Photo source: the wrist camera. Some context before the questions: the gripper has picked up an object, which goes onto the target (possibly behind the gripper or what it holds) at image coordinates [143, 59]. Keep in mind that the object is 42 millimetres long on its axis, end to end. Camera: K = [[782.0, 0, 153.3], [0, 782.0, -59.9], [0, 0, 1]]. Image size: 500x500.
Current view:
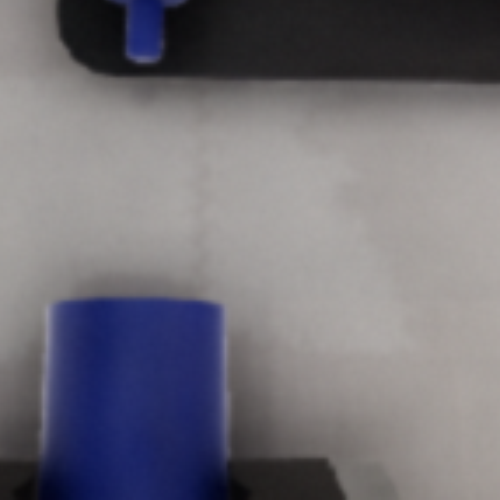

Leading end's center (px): [136, 307]
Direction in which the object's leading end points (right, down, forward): [0.01, -0.86, 0.50]
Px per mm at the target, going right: 8.2
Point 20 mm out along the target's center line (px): [139, 236]
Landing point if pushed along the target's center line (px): [142, 56]

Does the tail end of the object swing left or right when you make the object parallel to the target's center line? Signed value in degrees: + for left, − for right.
+1

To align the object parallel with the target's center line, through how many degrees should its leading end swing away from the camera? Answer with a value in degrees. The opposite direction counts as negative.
-9

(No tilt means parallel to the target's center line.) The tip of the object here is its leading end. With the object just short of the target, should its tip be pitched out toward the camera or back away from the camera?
Out toward the camera

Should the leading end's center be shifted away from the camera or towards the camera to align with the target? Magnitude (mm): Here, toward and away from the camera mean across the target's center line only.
Away, 2 mm
